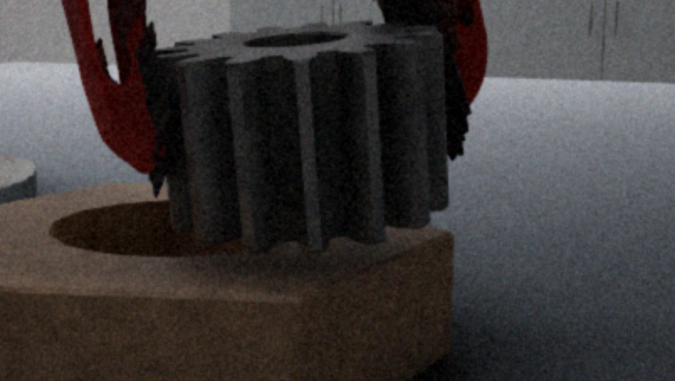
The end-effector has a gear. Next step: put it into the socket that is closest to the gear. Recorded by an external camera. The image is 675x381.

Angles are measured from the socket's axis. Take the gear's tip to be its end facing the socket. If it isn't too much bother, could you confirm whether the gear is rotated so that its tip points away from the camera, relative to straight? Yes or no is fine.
Yes
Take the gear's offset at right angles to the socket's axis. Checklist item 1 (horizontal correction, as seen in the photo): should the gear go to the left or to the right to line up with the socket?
Left
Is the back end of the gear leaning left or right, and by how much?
Left, 5°
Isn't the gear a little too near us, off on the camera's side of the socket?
Yes
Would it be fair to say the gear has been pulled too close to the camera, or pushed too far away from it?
pulled
